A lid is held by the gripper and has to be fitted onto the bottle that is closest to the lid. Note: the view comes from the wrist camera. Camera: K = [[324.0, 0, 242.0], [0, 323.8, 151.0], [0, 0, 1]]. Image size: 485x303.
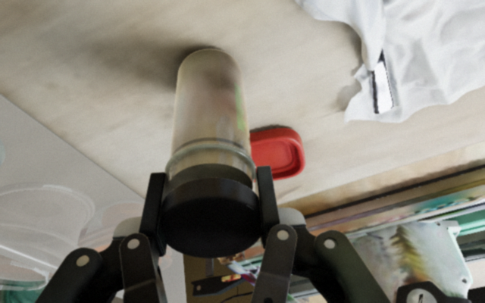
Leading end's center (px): [212, 211]
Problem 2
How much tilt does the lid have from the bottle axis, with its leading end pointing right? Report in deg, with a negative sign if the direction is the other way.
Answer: 1
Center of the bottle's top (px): [211, 189]
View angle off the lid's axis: 52°
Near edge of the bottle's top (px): [211, 163]
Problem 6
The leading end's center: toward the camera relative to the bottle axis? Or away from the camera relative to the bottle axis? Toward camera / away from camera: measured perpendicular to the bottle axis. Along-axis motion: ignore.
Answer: Toward
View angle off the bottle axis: 56°
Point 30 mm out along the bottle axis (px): [211, 241]
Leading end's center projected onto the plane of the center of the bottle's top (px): [212, 186]
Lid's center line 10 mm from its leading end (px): [212, 228]
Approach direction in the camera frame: [-0.07, -0.75, 0.65]
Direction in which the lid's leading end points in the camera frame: [-0.06, -0.66, 0.75]
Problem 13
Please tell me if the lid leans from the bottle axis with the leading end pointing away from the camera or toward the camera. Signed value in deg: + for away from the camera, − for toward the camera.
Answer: 8
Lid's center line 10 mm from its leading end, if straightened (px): [212, 230]
